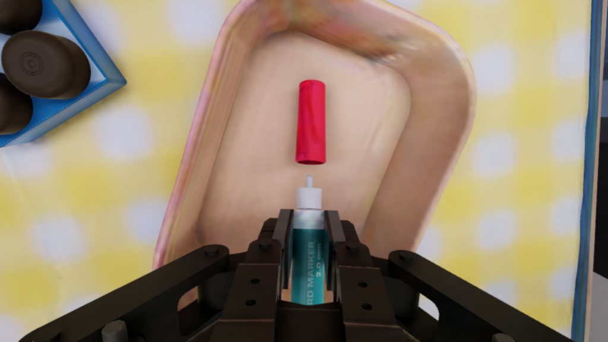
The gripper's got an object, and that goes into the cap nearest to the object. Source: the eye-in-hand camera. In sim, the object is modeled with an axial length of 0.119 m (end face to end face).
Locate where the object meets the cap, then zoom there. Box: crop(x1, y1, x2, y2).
crop(230, 120, 370, 260)
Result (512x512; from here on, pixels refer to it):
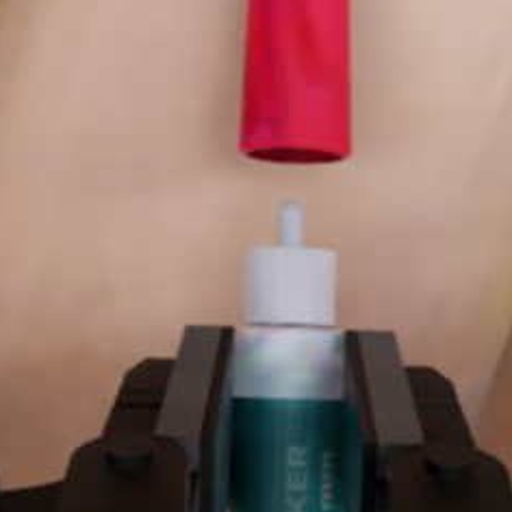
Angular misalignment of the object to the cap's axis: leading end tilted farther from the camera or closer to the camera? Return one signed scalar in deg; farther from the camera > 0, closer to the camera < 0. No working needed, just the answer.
1.4
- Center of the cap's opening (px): [294, 155]
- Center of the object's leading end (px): [291, 200]
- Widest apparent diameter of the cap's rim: 96 px
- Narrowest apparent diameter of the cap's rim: 15 px
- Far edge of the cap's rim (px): [294, 162]
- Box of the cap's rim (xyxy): [246, 147, 342, 162]
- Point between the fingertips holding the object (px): [286, 414]
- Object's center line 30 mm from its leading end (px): [288, 417]
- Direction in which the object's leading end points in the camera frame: [0.02, -0.99, 0.15]
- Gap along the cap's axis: 7 mm
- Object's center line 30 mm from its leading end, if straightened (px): [286, 416]
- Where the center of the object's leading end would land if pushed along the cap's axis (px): [293, 153]
